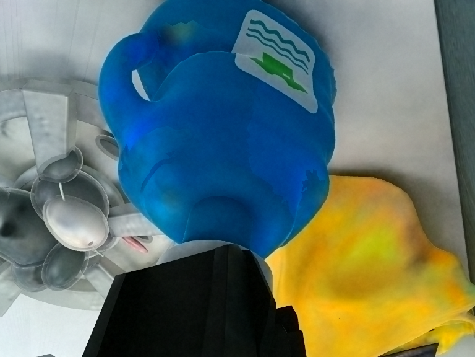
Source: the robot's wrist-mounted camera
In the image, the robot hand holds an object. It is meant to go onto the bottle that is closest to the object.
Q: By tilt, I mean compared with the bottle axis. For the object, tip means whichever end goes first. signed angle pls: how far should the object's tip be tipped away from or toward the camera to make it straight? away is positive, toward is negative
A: +11°
